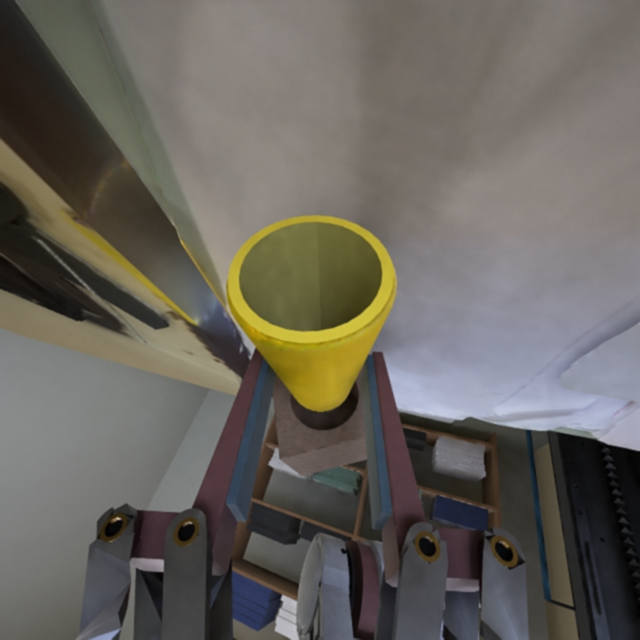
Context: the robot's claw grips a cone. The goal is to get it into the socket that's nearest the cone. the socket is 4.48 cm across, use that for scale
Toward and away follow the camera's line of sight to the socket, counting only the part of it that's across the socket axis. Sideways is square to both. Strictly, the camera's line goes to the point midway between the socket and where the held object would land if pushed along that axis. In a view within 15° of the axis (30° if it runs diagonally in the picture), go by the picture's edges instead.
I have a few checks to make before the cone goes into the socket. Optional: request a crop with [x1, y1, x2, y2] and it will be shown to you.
[140, 240, 410, 510]
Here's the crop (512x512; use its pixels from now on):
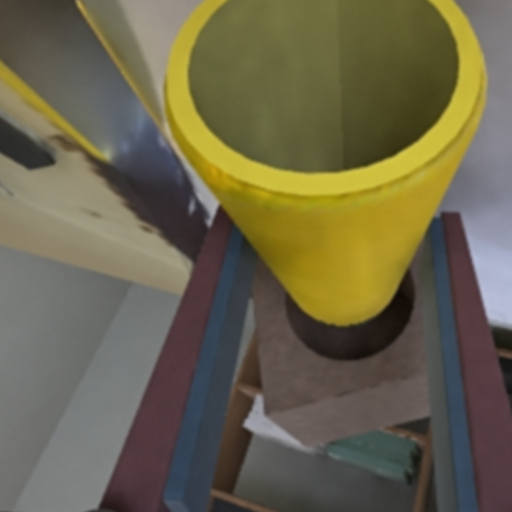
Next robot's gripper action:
Tilt the cone's back end 5.1 degrees left and 7.6 degrees away from the camera, pivoting on its leading end. Shift the cone 2.5 mm towards the camera. Then slide it straight in.
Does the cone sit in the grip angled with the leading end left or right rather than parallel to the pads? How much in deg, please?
2.1 degrees right
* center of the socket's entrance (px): [349, 293]
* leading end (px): [344, 280]
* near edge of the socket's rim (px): [373, 355]
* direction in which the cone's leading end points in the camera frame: [0.04, 0.52, 0.85]
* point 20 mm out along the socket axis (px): [339, 268]
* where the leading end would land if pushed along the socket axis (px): [346, 286]
